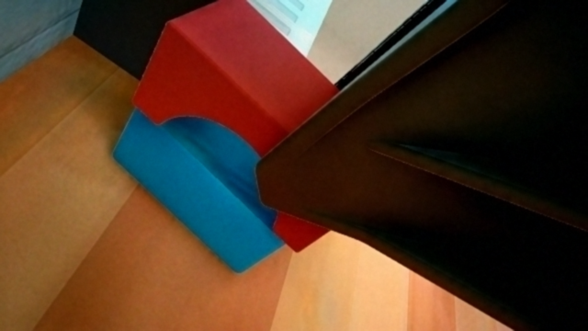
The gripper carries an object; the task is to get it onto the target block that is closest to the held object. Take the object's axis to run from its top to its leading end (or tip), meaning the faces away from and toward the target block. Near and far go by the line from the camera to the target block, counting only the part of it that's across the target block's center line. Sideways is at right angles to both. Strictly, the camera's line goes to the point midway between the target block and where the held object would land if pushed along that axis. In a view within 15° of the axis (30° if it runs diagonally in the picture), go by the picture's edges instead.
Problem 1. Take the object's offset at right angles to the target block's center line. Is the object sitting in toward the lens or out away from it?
in

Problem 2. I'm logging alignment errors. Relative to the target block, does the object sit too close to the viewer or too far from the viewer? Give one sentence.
It sits too close to the viewer.

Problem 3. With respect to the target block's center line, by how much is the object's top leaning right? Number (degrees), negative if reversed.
-1

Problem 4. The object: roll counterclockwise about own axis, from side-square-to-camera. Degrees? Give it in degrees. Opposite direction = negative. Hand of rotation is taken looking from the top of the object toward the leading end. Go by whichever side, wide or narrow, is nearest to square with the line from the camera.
-3

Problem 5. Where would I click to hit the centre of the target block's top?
[241, 148]

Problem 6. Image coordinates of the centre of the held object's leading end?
[243, 152]

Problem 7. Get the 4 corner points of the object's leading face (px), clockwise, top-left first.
[129, 102], [197, 63], [333, 191], [296, 255]

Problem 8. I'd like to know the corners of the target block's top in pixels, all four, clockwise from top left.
[137, 101], [201, 65], [324, 186], [287, 244]

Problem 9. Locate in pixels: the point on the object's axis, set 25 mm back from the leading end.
[289, 100]

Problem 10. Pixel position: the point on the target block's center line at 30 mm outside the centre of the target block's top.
[297, 86]

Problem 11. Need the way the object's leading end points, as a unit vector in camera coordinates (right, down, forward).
[-0.55, 0.51, 0.67]

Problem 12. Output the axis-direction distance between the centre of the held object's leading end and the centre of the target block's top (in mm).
2.2 mm

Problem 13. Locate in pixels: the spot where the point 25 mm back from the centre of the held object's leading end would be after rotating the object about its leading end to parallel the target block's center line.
[290, 100]

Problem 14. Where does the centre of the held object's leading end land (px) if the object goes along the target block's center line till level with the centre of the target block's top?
[239, 156]

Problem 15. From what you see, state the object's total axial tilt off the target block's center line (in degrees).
1°
